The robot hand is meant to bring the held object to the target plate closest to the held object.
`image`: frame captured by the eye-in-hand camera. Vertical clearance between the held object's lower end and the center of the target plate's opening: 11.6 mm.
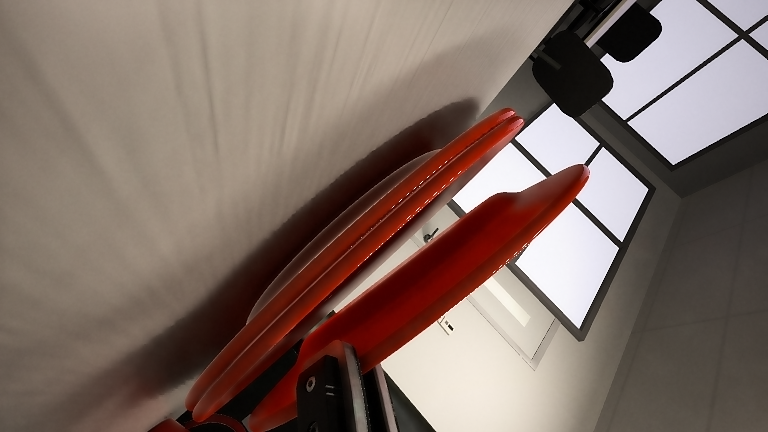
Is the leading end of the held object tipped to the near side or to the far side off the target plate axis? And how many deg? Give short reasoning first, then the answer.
If it were straight, the held object would be seen about 91° from end-on
It's seen about 91° from end-on
Its tail end leans 91 - 91 = 0°
Final answer: 0°
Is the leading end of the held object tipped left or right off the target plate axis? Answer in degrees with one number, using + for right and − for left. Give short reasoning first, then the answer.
Leading end at [400, 264]
20 mm back along its center line: [417, 286]
If it were straight, that would be at [419, 285]
The difference has a component of 2.7 px left
At about 1.39 px/mm, that's 2.7 / 1.39 = 1.9 mm
Its tail end leans asin(1.9 / 20) = 5° that way, so its leading end points right
Final answer: 5
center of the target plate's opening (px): [376, 265]
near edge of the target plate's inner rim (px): [361, 264]
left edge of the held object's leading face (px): [305, 337]
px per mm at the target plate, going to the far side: 0.1
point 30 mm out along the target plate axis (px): [405, 297]
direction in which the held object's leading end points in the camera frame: [-0.60, -0.79, 0.13]
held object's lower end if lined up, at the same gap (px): [387, 277]
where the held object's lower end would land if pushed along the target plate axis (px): [390, 252]
